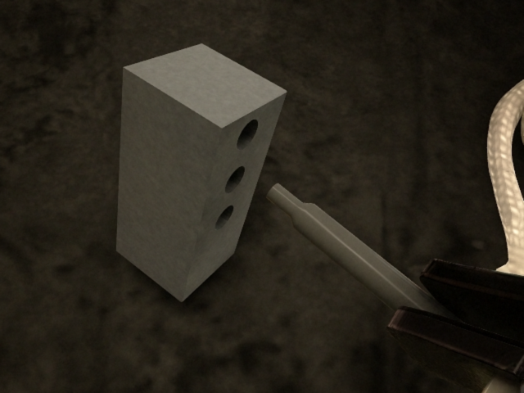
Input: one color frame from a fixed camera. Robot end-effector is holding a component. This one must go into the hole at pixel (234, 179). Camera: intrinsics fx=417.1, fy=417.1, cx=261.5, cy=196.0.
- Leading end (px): (272,190)
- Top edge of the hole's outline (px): (243,166)
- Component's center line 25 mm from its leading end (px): (334,240)
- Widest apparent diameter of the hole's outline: 32 px
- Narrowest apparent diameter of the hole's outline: 11 px
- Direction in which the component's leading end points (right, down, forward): [-0.74, -0.61, 0.27]
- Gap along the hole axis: 15.3 mm
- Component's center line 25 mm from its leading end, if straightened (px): (339,233)
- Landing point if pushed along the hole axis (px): (234,166)
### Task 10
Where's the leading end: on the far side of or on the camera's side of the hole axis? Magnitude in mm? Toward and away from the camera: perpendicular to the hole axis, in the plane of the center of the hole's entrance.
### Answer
7.1 mm to the camera's side
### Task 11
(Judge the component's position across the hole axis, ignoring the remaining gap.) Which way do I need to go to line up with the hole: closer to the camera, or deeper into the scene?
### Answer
Deeper into the scene.
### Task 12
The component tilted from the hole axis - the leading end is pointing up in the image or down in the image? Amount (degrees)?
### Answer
6° up
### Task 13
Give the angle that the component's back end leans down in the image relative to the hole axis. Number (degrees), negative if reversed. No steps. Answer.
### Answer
6
